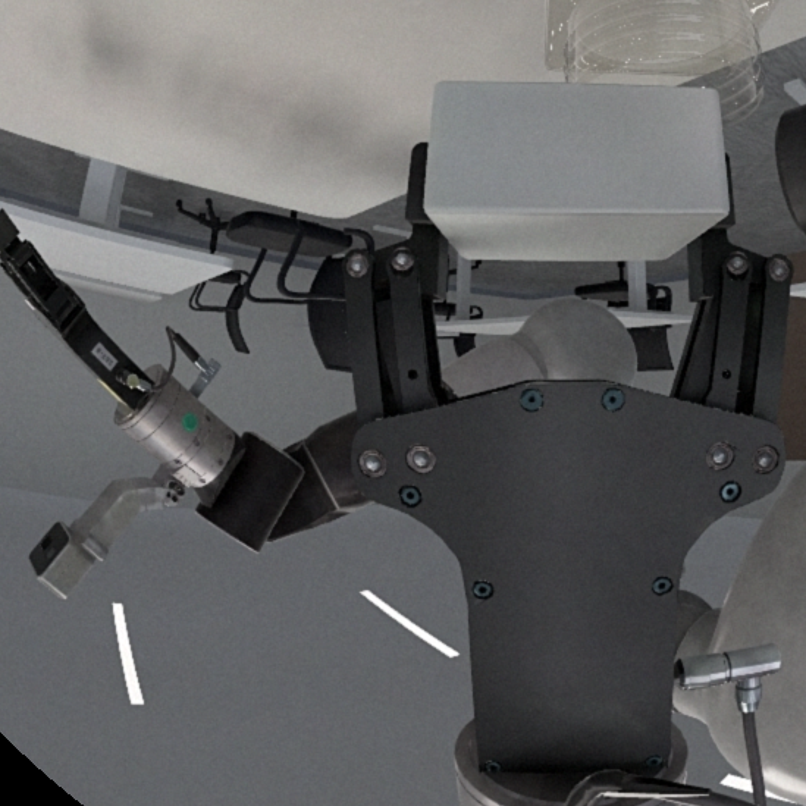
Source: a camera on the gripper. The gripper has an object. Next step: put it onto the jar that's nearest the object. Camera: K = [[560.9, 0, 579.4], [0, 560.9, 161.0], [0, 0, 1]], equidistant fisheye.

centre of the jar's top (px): (666, 105)
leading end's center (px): (570, 135)
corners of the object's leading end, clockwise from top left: (431, 80), (721, 87), (662, 173), (466, 170)
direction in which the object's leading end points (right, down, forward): [-0.01, -0.95, 0.32]
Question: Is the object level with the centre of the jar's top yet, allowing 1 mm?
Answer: no
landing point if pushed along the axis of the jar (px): (570, 120)
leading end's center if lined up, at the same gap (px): (668, 120)
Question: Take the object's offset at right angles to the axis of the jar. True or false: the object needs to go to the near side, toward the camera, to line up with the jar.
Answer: True
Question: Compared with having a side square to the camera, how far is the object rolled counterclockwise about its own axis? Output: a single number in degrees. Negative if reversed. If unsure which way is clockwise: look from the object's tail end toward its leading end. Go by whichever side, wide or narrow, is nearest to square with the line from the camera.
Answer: -3.3
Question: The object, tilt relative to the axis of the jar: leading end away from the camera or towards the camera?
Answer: towards
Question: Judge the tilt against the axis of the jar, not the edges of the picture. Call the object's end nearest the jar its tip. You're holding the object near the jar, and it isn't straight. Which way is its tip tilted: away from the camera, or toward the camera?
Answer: toward
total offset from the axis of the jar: 23.9 mm
